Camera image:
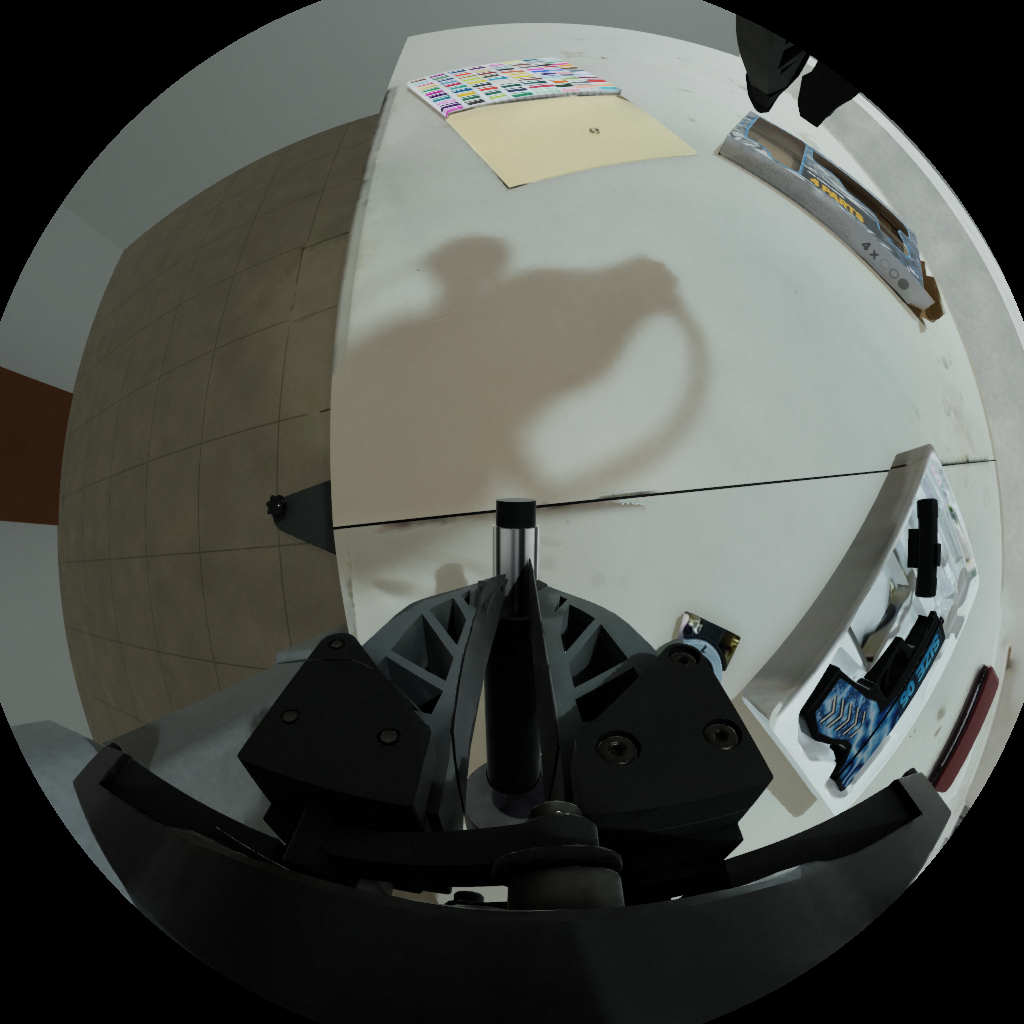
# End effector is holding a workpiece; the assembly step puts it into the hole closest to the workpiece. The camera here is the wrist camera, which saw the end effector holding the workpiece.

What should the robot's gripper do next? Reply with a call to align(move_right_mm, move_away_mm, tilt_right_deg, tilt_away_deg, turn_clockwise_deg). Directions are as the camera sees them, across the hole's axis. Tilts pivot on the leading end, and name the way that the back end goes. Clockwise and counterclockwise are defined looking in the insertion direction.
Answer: align(4.3, -2.7, -1, -2, 0)

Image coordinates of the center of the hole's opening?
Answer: (523, 794)

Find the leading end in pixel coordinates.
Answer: (513, 776)

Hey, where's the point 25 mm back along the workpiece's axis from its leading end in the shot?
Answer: (513, 735)

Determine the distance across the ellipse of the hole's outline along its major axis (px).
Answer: 65

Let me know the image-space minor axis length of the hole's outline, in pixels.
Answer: 47

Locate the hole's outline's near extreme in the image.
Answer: (524, 818)

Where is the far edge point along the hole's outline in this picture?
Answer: (523, 771)

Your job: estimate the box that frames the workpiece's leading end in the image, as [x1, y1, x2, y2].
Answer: [486, 758, 540, 795]

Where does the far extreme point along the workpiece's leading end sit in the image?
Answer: (513, 758)

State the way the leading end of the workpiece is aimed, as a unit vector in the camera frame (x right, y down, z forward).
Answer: [-0.01, 0.99, 0.13]

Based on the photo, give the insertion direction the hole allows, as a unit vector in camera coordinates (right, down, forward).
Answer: [0.02, 0.99, 0.17]

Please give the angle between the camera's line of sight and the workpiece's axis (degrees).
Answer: 42

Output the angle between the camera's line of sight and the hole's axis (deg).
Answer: 37

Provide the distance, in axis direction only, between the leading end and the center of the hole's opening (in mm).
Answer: 10.2

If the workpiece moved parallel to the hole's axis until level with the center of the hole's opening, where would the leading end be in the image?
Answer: (513, 789)

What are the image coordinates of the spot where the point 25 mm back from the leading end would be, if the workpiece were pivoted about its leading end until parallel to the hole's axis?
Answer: (512, 737)
